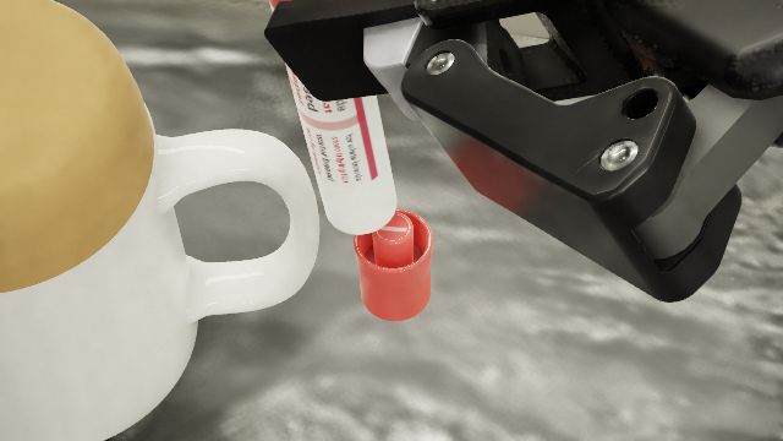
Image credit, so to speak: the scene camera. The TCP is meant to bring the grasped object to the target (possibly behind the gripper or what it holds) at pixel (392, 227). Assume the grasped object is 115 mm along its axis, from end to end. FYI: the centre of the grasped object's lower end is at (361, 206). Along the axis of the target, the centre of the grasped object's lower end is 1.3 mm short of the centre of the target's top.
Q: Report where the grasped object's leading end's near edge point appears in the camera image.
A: (363, 236)

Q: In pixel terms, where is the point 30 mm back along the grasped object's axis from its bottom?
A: (343, 127)

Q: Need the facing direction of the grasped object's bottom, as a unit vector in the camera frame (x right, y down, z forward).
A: [0.12, 0.57, 0.81]

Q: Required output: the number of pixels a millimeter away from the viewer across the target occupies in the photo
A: 3.5

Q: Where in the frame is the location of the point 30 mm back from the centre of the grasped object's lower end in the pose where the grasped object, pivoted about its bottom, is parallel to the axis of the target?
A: (355, 123)

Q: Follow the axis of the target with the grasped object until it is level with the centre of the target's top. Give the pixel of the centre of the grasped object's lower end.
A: (361, 209)

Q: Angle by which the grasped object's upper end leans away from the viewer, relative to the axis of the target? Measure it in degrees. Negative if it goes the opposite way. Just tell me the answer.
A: -1

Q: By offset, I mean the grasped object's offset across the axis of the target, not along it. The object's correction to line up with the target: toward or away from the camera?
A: Toward

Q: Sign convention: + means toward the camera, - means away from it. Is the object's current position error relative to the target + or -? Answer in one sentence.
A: The error is -.
